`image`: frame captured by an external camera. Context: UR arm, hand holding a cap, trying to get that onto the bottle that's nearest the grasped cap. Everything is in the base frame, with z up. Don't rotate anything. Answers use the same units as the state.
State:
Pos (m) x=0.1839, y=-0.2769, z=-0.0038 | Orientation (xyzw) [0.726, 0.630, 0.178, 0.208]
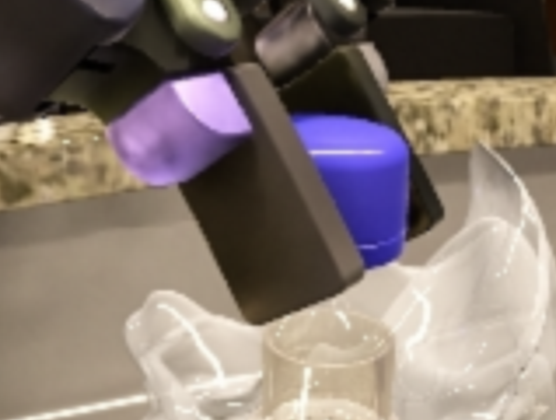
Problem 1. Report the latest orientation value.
[0.726, 0.630, 0.178, 0.208]
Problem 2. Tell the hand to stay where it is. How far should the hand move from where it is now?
x=0.0000, y=0.0000, z=0.0000
